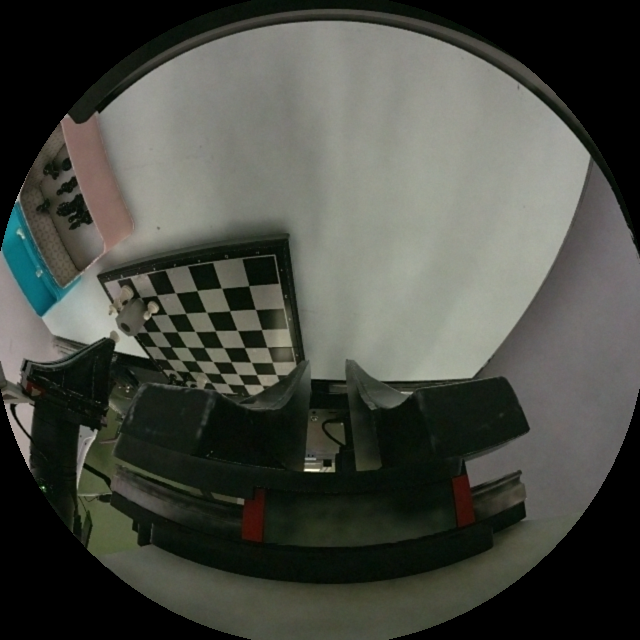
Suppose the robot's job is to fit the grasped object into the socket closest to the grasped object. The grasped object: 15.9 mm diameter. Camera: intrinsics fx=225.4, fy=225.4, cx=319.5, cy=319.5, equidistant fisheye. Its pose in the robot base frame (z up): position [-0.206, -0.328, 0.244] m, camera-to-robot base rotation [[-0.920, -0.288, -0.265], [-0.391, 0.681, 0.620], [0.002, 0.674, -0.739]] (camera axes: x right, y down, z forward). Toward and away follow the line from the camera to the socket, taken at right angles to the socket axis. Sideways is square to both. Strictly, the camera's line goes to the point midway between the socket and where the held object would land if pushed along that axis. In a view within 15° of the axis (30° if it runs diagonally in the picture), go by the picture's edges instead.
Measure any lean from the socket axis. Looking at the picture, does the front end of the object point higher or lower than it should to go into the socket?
lower
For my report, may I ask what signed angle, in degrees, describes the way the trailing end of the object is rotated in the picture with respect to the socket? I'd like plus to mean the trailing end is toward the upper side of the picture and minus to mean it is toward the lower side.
+17°
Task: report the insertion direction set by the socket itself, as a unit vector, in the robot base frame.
[0.00, 0.00, -1.00]
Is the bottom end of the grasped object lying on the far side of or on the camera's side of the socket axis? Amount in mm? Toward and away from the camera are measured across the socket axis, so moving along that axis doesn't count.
Hard to tell from this view: probably between 9.0 mm to the camera's side and 4.0 mm to the far side. A closer look or another angle would help.
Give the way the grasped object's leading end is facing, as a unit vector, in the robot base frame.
[-0.21, 0.20, -0.96]
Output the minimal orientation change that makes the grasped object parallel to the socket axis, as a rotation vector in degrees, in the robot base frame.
[-12, -12, 0]
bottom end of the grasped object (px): [116, 335]
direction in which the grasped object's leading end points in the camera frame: [0.12, -0.45, 0.89]
